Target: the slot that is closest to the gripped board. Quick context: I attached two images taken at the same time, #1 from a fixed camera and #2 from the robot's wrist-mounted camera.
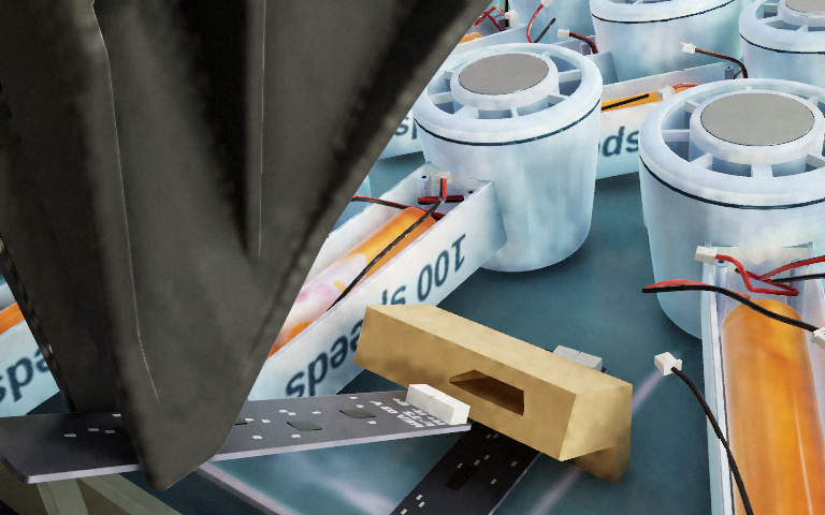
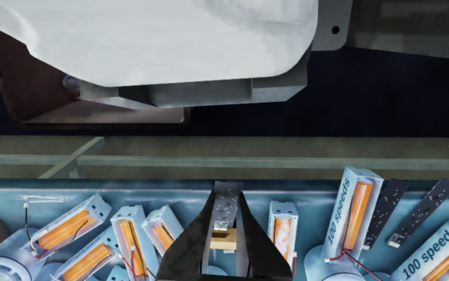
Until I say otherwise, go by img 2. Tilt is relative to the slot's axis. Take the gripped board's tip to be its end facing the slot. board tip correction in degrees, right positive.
4

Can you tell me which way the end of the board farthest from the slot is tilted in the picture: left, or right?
Right

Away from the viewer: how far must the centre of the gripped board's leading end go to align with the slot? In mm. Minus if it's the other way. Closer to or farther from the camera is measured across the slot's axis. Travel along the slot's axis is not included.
-2.4

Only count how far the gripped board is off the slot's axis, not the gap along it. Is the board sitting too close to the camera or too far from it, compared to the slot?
Too far

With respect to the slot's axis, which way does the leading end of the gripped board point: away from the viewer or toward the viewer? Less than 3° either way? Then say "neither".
neither
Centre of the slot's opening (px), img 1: x=487, y=388
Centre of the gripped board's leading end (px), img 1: x=440, y=401
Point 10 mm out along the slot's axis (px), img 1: x=461, y=391
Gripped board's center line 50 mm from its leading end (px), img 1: x=250, y=416
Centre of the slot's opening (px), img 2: x=220, y=235
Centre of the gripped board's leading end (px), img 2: x=222, y=228
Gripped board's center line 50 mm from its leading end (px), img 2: x=225, y=208
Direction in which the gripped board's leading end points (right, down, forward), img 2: [-0.06, 0.61, 0.79]
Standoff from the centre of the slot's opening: 13.0 mm
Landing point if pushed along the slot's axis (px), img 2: x=222, y=232
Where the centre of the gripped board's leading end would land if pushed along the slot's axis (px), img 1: x=475, y=395

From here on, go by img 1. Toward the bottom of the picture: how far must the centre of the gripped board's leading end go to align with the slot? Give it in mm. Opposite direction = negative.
-1.3

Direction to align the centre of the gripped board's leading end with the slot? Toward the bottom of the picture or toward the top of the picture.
Up

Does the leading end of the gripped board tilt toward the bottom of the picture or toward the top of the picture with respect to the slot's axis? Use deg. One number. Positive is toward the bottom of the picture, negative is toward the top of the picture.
3

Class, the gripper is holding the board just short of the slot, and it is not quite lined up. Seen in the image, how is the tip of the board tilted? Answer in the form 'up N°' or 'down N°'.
down 3°
